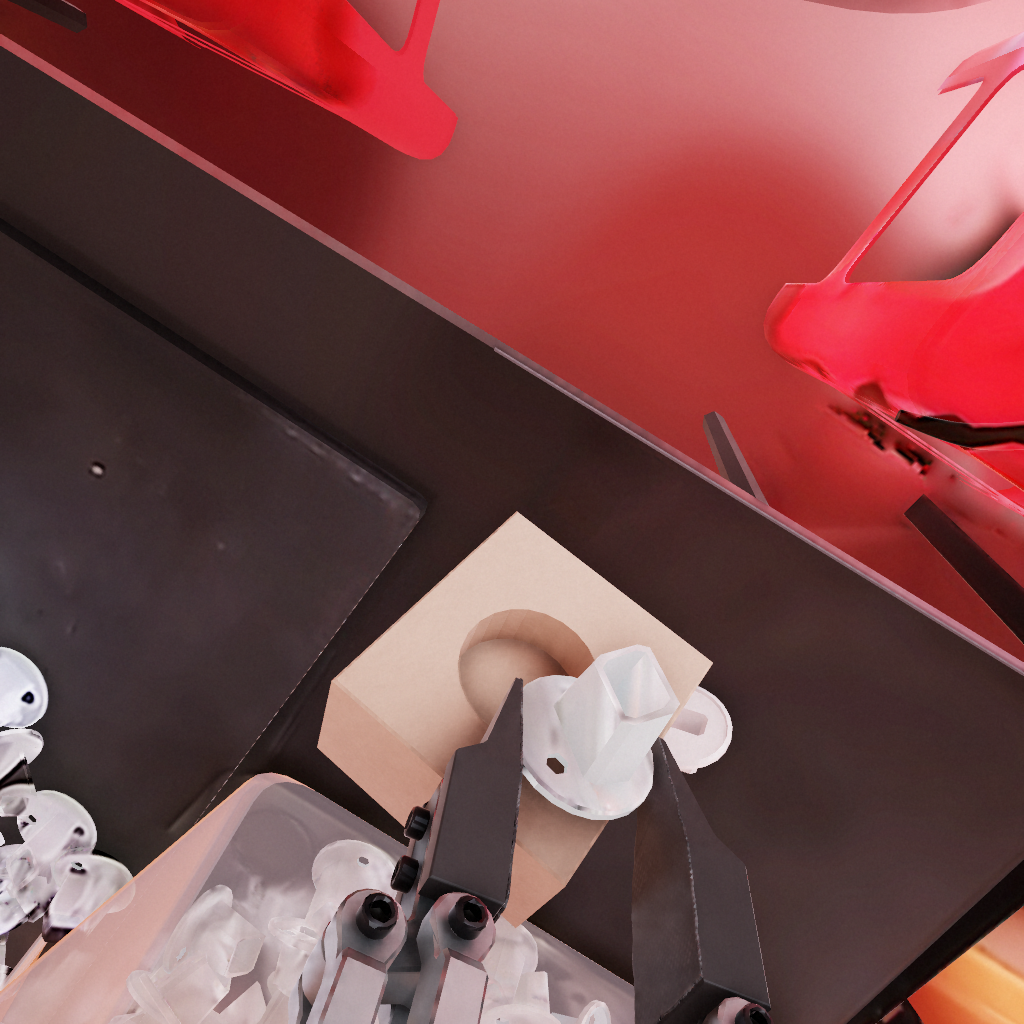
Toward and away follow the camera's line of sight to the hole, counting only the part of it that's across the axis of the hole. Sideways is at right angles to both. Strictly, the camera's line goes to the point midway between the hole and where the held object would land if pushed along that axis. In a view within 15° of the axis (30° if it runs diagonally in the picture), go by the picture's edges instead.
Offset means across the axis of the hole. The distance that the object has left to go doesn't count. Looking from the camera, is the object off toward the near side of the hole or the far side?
Near side
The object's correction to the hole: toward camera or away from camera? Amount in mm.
Away from camera, 12 mm.
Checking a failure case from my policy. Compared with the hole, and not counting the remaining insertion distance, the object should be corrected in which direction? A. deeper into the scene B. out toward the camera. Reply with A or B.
A
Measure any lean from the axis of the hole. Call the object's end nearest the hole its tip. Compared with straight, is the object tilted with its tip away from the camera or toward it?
It's tilted with its tip toward the camera.
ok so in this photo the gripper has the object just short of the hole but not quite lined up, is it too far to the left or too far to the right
too far to the right
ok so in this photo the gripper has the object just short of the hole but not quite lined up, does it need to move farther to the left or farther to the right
farther to the left
